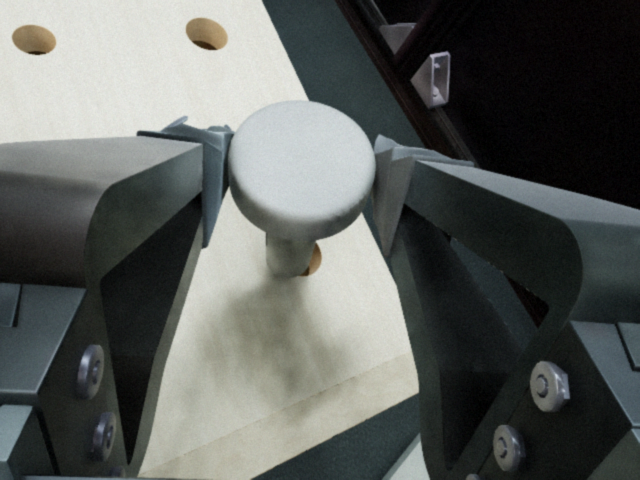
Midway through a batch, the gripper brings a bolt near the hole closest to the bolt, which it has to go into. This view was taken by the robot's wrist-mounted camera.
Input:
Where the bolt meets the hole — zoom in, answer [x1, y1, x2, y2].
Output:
[240, 90, 460, 310]
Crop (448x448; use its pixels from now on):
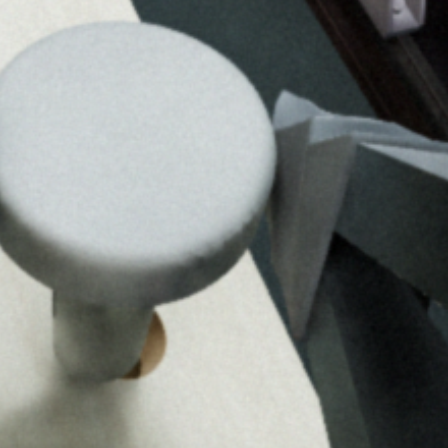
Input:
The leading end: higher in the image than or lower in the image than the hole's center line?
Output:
Lower
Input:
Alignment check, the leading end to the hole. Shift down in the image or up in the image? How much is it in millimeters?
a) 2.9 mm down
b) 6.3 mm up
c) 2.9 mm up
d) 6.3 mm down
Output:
c
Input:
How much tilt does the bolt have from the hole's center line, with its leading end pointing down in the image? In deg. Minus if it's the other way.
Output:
1.9
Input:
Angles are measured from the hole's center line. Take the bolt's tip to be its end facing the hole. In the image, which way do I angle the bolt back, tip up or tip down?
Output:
Tip up
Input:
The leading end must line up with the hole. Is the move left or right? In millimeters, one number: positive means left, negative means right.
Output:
-4.9
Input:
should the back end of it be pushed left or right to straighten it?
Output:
right
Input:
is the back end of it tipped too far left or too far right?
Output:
left
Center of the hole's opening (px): (122, 334)
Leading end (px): (97, 341)
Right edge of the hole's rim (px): (166, 341)
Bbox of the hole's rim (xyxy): [76, 290, 166, 379]
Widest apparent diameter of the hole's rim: 95 px
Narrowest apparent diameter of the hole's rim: 82 px
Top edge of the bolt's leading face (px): (98, 301)
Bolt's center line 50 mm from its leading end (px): (126, 157)
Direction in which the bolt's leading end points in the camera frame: [-0.12, 0.46, 0.88]
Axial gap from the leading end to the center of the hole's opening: 2.2 mm
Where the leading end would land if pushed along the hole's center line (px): (93, 346)
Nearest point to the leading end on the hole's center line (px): (126, 329)
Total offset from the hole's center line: 5.7 mm
